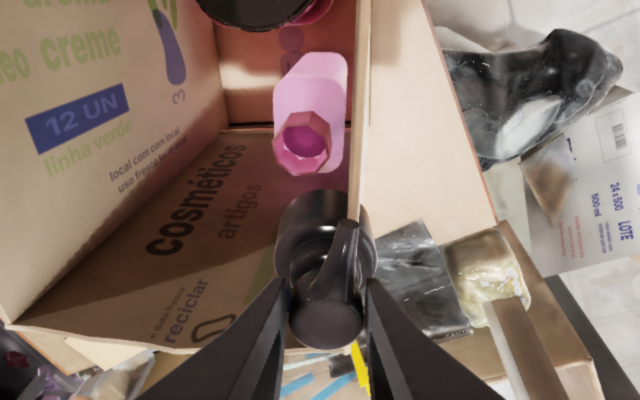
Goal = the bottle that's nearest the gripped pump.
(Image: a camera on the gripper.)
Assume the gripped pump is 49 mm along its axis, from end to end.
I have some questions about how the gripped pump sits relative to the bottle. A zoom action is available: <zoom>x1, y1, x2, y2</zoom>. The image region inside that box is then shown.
<zoom>150, 30, 490, 370</zoom>
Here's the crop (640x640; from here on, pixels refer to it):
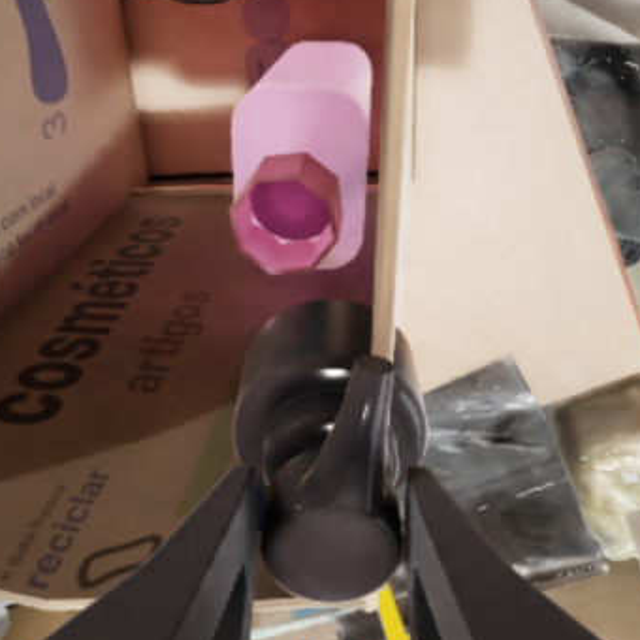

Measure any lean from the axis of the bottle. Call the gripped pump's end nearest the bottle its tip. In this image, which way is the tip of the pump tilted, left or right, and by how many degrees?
Left, 4.4 degrees

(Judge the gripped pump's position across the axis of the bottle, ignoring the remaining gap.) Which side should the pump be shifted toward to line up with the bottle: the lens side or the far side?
the lens side

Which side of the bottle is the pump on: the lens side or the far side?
the far side

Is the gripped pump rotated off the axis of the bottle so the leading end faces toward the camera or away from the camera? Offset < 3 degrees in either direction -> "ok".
ok

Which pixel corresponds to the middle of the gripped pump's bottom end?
[329, 375]

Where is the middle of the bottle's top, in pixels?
[283, 226]

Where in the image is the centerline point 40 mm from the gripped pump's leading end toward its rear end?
[331, 512]

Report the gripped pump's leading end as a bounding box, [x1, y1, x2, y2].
[244, 299, 415, 444]

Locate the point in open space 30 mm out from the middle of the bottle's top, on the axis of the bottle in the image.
[266, 276]

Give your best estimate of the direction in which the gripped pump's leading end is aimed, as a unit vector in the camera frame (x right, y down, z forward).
[0.00, -0.47, 0.88]

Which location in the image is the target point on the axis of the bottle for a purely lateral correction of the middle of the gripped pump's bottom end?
[248, 328]

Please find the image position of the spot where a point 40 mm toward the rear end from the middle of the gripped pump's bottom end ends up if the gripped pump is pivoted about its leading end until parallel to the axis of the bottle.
[310, 516]

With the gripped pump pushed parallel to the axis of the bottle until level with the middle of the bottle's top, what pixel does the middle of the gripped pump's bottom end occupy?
[344, 264]

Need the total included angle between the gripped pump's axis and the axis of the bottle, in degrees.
5.0 degrees
